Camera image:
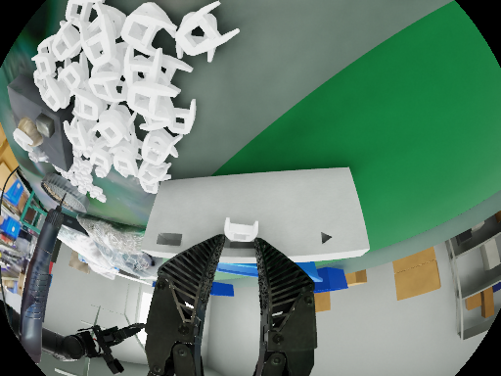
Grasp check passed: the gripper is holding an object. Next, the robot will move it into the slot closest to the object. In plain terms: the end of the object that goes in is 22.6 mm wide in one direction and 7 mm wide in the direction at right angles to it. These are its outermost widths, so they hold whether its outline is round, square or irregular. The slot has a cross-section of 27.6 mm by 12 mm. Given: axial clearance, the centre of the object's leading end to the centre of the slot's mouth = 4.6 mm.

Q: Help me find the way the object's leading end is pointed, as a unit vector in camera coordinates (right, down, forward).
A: [-0.10, 0.53, 0.84]
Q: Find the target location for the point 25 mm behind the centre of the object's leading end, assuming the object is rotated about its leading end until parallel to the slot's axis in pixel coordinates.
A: [231, 224]
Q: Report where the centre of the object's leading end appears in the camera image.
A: [239, 237]
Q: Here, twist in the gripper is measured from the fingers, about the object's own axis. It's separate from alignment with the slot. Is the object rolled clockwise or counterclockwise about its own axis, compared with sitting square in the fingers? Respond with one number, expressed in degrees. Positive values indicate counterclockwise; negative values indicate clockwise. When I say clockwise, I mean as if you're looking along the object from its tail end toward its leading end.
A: -1
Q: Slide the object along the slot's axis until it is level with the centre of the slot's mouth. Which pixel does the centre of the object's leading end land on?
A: [241, 239]
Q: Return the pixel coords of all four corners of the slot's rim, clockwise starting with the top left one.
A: [224, 234], [257, 234], [256, 248], [223, 248]
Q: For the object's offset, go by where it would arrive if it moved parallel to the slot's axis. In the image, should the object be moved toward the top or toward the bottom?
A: Bottom
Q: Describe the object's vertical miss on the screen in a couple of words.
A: Too far up
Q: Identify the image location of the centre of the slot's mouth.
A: [240, 241]
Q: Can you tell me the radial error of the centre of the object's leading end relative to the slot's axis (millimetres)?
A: 1.9 mm
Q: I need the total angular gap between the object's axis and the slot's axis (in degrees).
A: 16°
